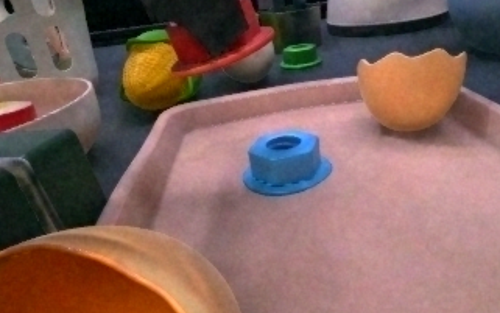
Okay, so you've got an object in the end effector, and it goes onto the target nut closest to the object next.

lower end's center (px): (223, 55)
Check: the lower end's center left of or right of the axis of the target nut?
left
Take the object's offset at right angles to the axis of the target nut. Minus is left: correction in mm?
15.1 mm
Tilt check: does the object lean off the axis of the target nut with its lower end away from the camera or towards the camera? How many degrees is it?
1° away
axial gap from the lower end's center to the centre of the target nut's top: 32.4 mm
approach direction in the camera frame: [0.12, 0.82, 0.56]
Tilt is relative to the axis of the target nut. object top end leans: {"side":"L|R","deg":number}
{"side":"L","deg":11}
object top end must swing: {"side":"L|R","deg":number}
{"side":"R","deg":11}
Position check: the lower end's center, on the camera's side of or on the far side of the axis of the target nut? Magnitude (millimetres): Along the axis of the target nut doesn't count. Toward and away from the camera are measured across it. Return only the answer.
2.1 mm to the camera's side
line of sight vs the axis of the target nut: 68°
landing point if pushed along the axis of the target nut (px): (242, 151)
